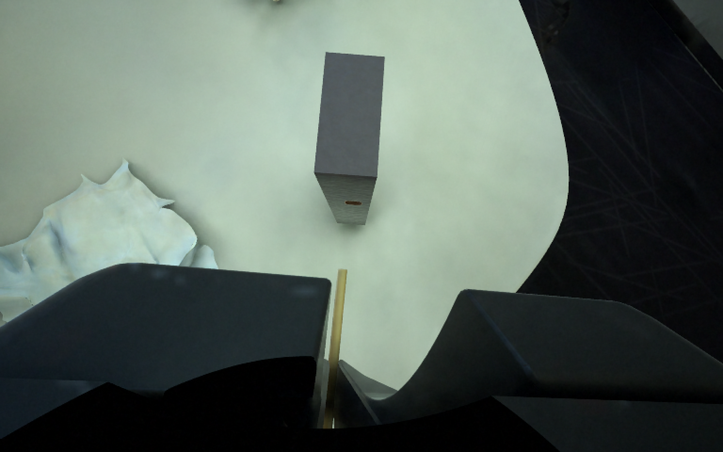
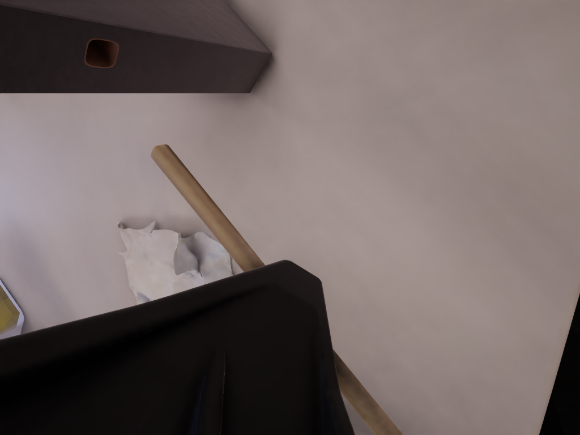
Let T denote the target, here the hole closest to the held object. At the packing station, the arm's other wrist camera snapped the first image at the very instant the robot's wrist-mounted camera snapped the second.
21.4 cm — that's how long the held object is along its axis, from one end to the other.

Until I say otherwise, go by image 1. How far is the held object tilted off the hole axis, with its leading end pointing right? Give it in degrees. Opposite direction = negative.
1
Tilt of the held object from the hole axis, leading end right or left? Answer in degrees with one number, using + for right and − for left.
1
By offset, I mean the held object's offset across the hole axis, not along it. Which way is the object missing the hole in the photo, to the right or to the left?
It's missing it to the left.
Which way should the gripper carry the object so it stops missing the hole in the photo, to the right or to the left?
It should carry it to the right.
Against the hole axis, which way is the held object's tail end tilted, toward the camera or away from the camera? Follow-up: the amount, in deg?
Away, 1 degree
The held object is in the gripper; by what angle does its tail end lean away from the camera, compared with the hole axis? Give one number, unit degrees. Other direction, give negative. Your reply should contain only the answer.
1
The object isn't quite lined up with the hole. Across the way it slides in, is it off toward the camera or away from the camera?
toward
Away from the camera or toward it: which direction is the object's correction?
Away from the camera.
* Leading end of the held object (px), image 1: (342, 269)
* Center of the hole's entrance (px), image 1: (353, 203)
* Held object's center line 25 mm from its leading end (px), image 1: (336, 327)
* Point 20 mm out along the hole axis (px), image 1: (350, 245)
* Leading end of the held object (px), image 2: (158, 150)
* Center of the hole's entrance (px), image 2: (102, 53)
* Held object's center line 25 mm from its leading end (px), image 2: (221, 228)
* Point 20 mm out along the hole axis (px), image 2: (147, 109)
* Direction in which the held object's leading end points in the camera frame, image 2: [-0.64, -0.77, 0.07]
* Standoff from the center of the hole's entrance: 3.1 cm
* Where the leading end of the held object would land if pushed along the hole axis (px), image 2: (87, 61)
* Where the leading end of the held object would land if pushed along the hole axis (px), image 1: (347, 201)
